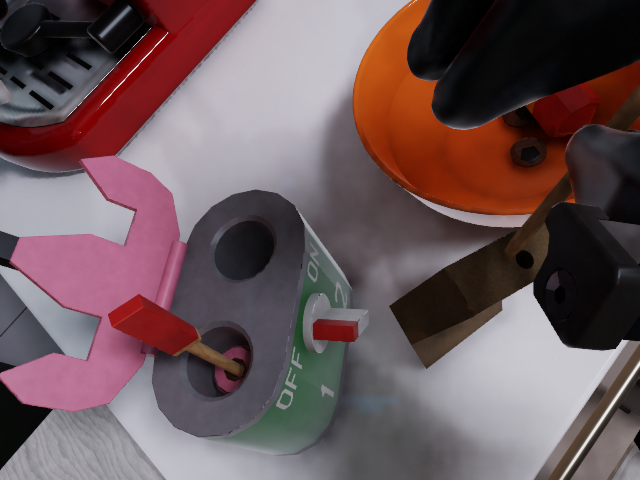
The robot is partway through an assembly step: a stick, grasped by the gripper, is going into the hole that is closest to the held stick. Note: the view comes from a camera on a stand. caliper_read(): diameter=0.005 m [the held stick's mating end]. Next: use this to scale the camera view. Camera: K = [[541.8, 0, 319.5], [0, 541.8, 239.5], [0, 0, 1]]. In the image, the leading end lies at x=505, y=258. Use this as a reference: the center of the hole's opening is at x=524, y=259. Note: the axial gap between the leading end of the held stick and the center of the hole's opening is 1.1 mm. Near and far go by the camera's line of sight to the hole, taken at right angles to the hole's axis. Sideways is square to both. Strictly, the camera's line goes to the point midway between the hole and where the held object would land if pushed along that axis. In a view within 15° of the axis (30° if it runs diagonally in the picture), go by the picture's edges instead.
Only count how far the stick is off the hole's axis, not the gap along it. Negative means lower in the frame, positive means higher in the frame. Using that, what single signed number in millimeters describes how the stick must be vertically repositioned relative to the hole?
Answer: -3.9 mm
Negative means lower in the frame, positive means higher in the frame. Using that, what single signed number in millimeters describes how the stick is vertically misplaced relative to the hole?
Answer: +3.9 mm
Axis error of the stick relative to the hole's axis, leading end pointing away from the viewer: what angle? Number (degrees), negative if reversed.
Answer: -8
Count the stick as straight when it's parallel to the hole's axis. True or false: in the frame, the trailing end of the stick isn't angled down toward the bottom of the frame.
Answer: True
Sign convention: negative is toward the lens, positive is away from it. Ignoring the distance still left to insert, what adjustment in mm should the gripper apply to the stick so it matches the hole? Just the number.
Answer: 7.7
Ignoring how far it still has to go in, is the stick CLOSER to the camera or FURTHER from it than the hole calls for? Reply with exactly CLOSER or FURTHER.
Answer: CLOSER
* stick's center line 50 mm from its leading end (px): x=589, y=158
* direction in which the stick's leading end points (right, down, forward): [-0.21, 0.59, 0.78]
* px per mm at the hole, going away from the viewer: 2.3
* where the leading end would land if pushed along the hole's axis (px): x=503, y=258
